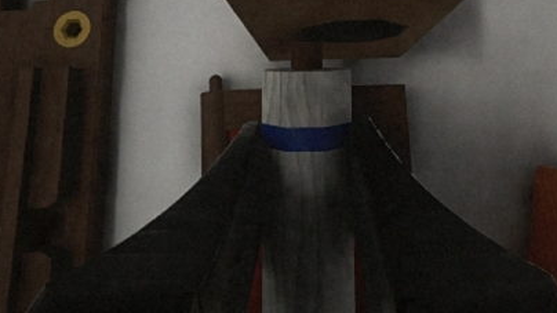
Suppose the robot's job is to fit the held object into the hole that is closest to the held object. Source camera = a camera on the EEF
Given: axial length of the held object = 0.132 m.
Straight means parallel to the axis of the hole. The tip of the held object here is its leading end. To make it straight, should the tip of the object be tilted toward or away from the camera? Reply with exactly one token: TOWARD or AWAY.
AWAY
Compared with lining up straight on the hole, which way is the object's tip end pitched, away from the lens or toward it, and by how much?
Toward the lens, 10°
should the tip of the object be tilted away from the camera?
yes
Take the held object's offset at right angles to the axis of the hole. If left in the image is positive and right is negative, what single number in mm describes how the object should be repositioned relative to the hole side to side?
-13.4 mm
